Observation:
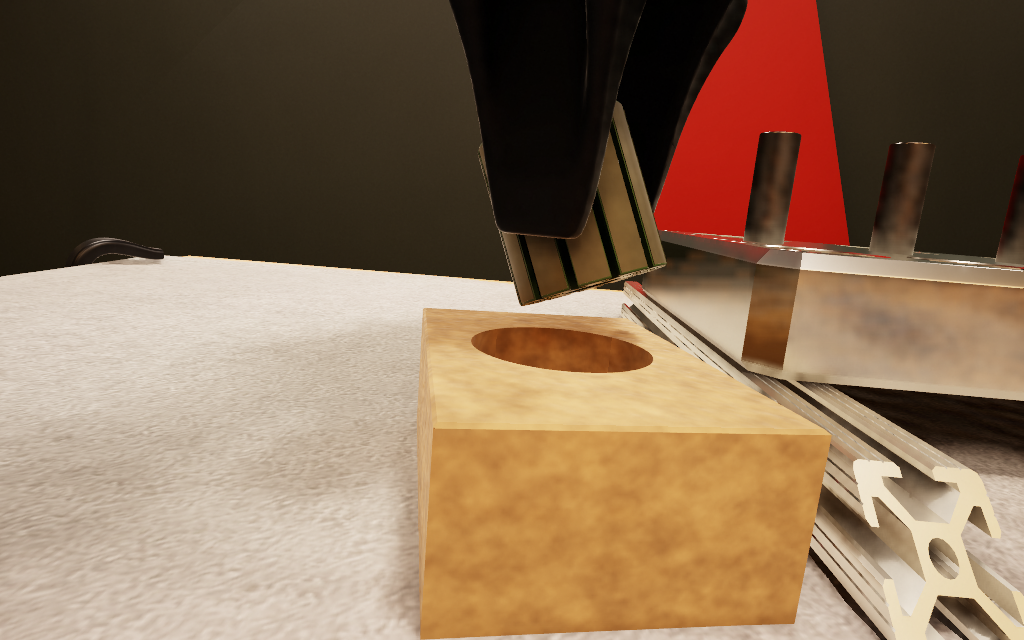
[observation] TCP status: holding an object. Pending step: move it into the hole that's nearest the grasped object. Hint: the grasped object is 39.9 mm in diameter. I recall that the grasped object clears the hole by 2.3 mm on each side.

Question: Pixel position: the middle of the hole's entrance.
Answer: [561, 346]
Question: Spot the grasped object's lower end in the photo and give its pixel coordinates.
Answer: [592, 286]
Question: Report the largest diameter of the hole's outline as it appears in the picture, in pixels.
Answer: 183 px
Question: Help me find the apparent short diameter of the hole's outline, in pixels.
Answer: 42 px
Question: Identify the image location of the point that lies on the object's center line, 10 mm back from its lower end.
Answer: [582, 250]
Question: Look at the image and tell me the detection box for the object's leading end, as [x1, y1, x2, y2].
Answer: [520, 264, 667, 306]
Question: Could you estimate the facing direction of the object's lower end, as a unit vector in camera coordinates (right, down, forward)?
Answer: [0.27, 0.96, -0.01]
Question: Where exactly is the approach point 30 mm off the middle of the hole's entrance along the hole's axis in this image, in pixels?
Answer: [573, 224]
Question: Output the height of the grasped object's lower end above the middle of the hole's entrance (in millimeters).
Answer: 14.0 mm
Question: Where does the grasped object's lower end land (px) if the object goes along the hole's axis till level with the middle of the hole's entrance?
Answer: [586, 337]
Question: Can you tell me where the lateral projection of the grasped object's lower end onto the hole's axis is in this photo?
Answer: [566, 291]
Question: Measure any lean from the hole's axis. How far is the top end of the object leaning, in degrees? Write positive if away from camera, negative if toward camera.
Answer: +9°
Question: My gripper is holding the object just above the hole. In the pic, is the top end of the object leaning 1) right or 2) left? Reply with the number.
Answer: 2
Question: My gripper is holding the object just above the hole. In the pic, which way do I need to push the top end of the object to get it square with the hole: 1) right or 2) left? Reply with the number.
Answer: 1
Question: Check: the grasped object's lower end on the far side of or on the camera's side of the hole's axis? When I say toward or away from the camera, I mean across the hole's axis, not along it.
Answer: far side
